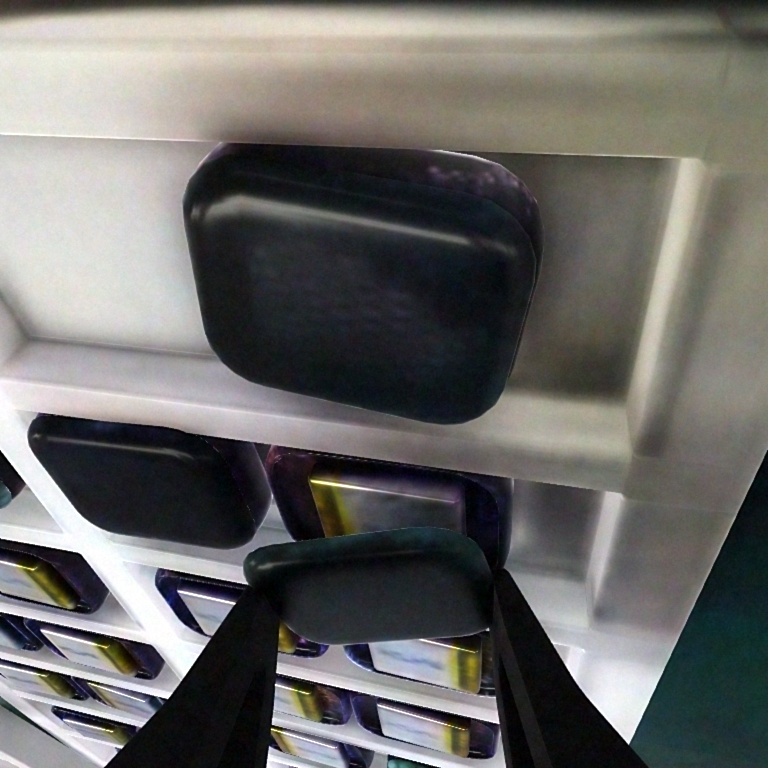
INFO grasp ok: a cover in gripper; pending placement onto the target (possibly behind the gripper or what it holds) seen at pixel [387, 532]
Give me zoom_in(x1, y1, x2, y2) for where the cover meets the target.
zoom_in(150, 330, 520, 700)
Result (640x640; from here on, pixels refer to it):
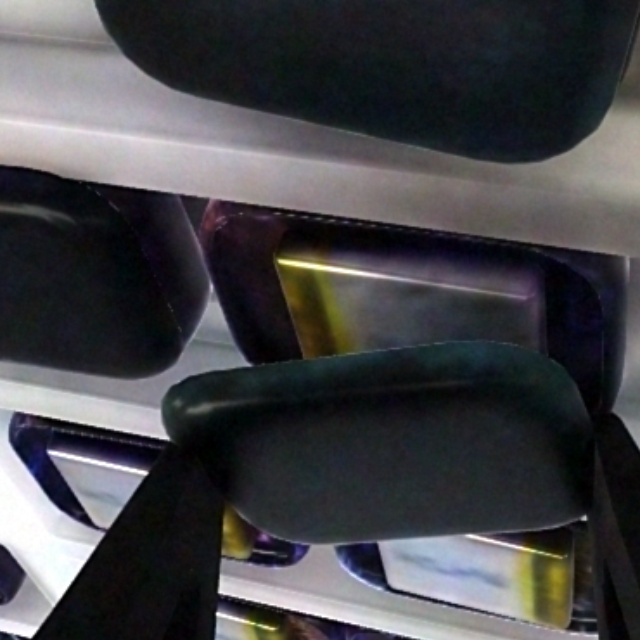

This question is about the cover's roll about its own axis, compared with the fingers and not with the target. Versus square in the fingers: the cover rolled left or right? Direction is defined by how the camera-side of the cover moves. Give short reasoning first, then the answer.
Across its leading end, its midline runs from (205, 463) to (593, 425)
Square in the fingers, that would run from (189, 438) to (597, 451)
So it's rolled about 15° left
Final answer: Left

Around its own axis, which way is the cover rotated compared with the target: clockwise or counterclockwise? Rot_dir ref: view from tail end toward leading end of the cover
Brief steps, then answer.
Across its leading end, its midline runs from (205, 463) to (593, 425)
Matched to the target, that would run from (191, 444) to (597, 445)
So it's rolled about 12° counterclockwise
Final answer: Counterclockwise

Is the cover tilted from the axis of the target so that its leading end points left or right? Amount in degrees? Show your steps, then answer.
Leading end at (390, 445)
10 mm back along its center line: (383, 532)
If it were straight, that would be at (366, 529)
The difference has a component of 17.0 px right
At about 9.42 px/mm, that's 17.0 / 9.42 = 1.8 mm
Its tail end leans asin(1.8 / 10) = 10° that way, so its leading end points left
Final answer: Left, 10°

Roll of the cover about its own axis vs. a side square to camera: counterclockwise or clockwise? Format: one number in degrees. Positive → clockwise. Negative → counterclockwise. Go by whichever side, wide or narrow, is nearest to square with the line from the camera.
-21

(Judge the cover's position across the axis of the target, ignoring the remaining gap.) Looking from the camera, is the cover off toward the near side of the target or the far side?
Far side

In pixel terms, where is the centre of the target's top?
(411, 350)

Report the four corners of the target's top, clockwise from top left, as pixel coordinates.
(266, 259), (537, 295), (543, 433), (308, 394)

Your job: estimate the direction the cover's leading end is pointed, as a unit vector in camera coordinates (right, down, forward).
[0.06, -0.71, 0.70]

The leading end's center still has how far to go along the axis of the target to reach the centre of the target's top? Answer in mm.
7.4 mm
